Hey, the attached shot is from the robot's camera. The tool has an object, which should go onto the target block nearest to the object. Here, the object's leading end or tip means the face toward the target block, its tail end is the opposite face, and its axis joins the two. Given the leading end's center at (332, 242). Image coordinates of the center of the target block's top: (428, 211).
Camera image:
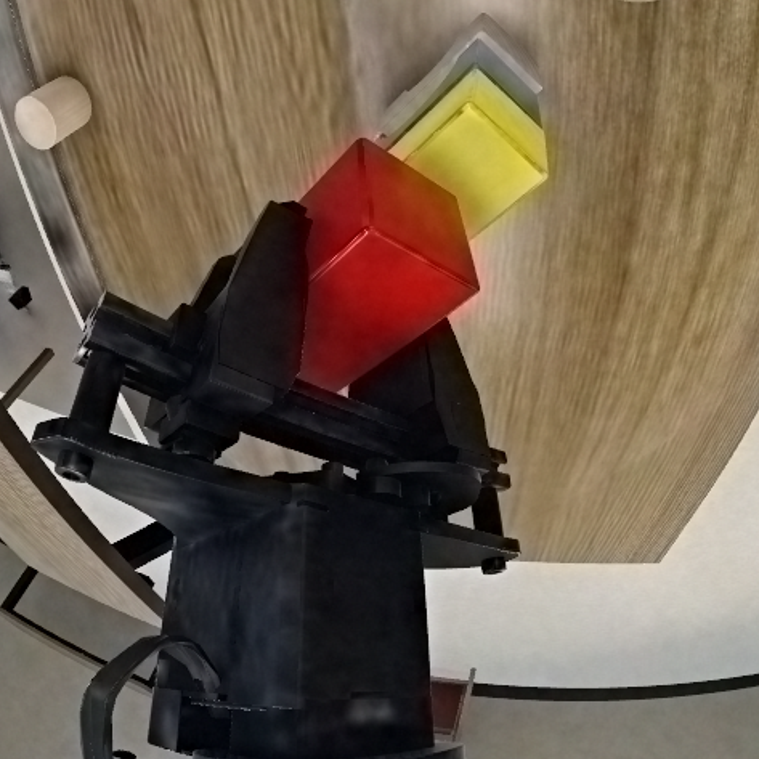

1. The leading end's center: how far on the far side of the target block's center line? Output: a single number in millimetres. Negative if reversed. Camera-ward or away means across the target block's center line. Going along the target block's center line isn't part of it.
10.1
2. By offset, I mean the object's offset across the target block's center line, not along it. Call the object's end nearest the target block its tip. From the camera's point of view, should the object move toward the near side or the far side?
Toward the near side.
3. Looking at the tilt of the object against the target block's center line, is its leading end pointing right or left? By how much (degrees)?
17° left
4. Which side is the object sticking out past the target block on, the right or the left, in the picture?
left
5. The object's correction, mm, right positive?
20.7 mm
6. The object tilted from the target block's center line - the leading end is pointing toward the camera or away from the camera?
toward
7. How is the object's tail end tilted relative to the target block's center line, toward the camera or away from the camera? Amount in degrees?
4° away
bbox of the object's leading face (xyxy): [221, 131, 458, 323]
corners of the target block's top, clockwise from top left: (318, 237), (469, 97), (552, 178), (394, 300)
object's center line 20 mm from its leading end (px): (332, 302)
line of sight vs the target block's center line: 32°
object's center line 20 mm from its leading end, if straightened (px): (308, 291)
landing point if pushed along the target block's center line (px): (346, 213)
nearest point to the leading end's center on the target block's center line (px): (421, 241)
